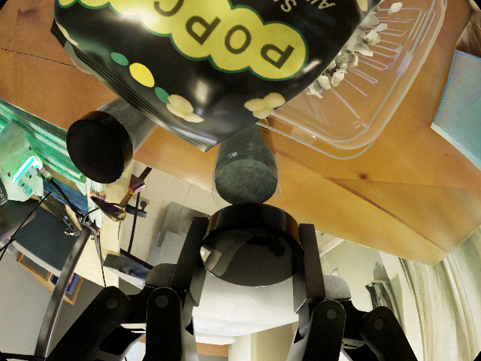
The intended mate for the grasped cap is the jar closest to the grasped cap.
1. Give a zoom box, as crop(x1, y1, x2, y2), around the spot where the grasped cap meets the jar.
crop(130, 120, 330, 320)
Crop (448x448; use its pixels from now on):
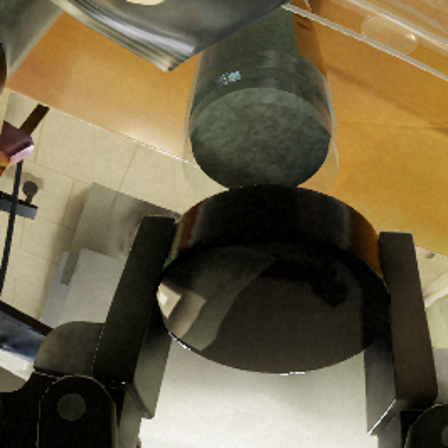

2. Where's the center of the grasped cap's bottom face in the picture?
[274, 268]

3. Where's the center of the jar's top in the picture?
[260, 146]

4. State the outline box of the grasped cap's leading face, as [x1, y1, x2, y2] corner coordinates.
[166, 183, 384, 328]

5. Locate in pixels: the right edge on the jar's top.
[329, 144]

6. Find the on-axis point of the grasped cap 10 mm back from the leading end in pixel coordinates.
[271, 308]

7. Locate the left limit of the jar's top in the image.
[190, 147]

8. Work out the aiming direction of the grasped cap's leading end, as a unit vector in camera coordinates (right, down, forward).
[0.09, -0.54, 0.84]

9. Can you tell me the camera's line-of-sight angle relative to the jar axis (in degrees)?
40.3°

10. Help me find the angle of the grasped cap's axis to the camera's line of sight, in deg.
49.4°

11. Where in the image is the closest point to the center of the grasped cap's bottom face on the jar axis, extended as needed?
[260, 268]

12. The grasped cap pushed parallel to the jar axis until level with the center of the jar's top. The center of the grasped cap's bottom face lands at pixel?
[270, 146]

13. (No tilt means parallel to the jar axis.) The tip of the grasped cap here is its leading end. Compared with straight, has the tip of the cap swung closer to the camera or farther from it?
farther

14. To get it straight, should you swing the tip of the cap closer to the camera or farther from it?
closer

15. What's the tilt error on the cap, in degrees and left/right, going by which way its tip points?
4.1° right

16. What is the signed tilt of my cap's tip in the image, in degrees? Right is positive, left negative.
4.1°
